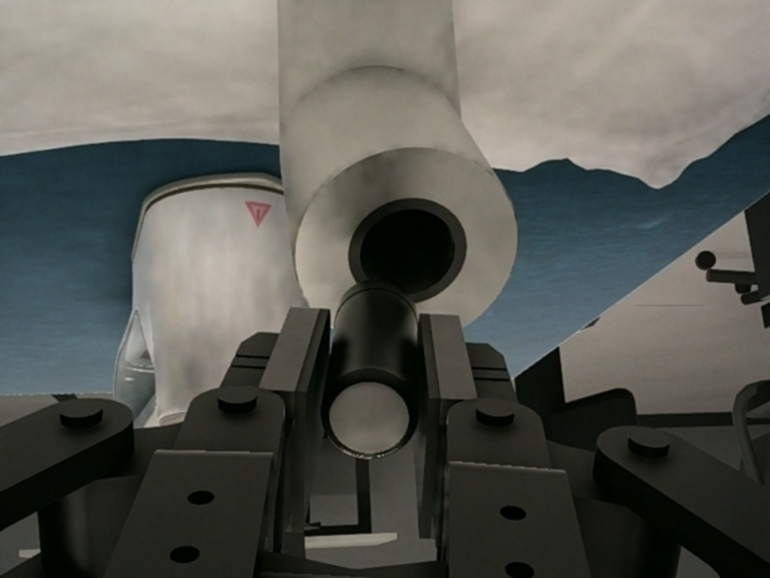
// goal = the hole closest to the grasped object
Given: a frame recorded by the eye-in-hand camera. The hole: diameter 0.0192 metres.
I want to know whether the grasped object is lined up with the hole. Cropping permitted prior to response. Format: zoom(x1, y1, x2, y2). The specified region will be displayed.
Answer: zoom(60, 108, 530, 578)
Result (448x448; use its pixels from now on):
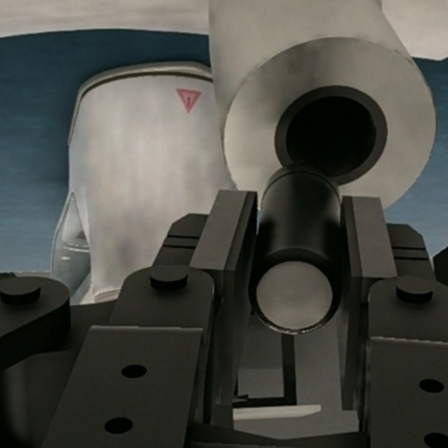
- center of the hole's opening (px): [331, 138]
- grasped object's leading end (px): [301, 199]
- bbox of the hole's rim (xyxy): [286, 96, 376, 177]
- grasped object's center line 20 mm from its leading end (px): [298, 236]
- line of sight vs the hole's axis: 30 degrees
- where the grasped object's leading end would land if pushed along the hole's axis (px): [296, 178]
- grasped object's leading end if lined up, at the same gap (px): [338, 157]
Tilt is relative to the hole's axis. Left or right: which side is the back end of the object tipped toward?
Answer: Left
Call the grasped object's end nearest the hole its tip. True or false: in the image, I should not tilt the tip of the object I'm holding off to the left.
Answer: False
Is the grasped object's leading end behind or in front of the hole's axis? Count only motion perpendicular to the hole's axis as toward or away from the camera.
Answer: behind
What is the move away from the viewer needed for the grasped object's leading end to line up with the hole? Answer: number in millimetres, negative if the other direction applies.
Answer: -6.9
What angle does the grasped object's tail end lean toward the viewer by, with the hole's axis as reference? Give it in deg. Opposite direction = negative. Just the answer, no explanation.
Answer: 15
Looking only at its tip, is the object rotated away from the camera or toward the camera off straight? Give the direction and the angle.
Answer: Away from the camera, 15°
